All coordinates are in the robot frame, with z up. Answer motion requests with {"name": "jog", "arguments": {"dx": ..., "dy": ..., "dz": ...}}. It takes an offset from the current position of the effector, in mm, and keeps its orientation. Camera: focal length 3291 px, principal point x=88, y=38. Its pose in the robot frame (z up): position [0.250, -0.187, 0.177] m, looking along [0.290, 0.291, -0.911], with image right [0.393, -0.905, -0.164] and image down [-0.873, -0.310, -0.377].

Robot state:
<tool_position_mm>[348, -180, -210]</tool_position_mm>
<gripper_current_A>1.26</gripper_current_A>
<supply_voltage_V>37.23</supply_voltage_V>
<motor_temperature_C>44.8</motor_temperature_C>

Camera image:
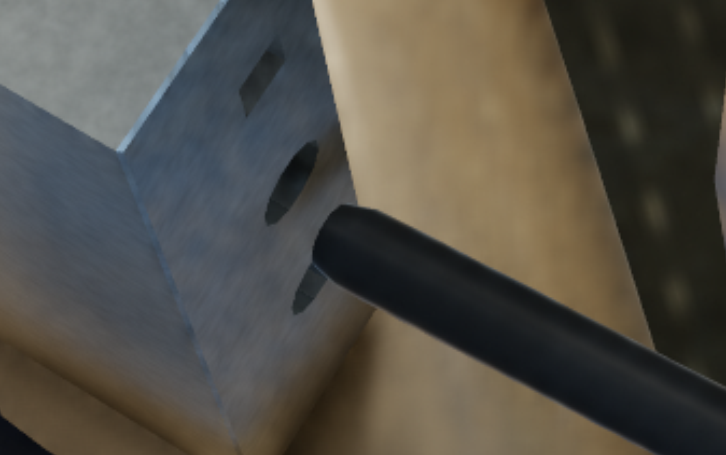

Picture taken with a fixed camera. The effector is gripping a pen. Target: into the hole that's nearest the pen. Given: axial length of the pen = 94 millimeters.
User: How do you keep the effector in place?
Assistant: {"name": "jog", "arguments": {"dx": 0, "dy": 0, "dz": 0}}
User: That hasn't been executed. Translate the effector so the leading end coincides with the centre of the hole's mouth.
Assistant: {"name": "jog", "arguments": {"dx": 6, "dy": 8, "dz": -3}}
